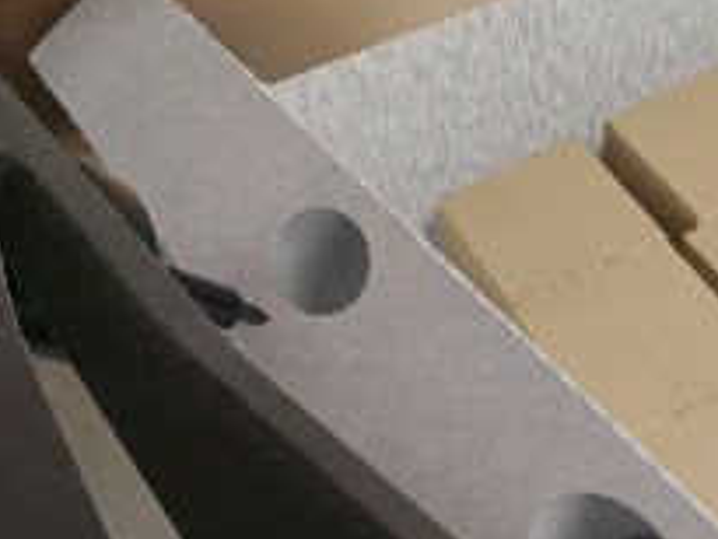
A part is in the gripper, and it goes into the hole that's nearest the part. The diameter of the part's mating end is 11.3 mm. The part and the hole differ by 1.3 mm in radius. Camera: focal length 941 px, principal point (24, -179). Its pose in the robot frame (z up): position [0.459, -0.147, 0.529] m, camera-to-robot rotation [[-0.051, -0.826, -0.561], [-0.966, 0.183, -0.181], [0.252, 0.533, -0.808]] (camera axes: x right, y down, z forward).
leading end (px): (266, 319)
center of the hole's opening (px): (319, 259)
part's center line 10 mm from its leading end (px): (225, 306)
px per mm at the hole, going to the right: 7.2
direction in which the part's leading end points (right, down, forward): [0.66, 0.47, 0.59]
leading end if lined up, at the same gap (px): (307, 250)
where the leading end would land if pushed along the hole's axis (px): (279, 327)
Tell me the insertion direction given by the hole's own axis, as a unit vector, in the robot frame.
[-0.82, -0.57, 0.00]
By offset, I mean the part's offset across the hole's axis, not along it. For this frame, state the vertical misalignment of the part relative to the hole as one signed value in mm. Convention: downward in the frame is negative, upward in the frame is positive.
-7 mm
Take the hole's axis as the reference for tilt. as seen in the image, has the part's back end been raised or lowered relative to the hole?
it's been lowered.
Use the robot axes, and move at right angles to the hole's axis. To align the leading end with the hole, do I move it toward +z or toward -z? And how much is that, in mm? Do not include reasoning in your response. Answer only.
4 mm -z
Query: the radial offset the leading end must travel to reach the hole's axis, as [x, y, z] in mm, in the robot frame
[5.1, -7.5, -4.4]
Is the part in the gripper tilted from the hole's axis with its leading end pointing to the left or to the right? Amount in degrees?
6° right
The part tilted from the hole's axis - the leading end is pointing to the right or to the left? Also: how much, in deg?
6° right
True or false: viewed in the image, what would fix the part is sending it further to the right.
True
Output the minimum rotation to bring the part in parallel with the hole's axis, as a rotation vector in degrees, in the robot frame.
[-2, 3, -7]
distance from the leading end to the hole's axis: 10 mm
